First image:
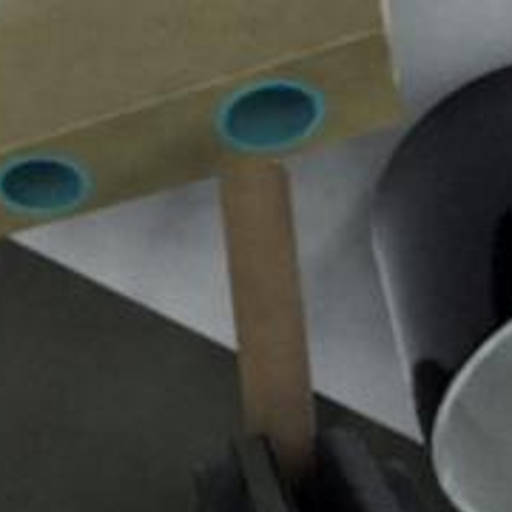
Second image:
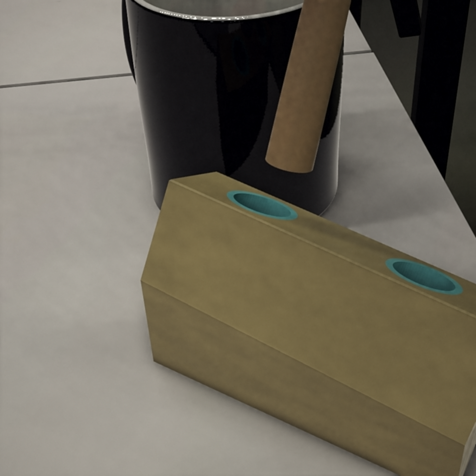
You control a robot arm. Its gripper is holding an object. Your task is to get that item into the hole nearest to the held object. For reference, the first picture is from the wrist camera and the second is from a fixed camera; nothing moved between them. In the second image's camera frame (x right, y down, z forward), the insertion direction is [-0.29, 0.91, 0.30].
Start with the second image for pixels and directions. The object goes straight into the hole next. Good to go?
No. Tilt the object's back end 5° to the right and 6° away from the viewer, pivoting on its leading end. Move the object 3.9 mm to the left and 2.5 mm away from the viewer. Then push it straight in.
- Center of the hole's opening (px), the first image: [270, 117]
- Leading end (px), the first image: [254, 185]
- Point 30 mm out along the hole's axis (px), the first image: [283, 244]
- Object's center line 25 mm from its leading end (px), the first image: [265, 285]
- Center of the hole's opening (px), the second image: [262, 204]
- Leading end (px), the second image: [289, 163]
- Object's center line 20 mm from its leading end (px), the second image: [304, 100]
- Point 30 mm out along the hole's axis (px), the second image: [292, 113]
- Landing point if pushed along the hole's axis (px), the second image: [273, 210]
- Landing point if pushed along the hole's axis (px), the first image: [248, 120]
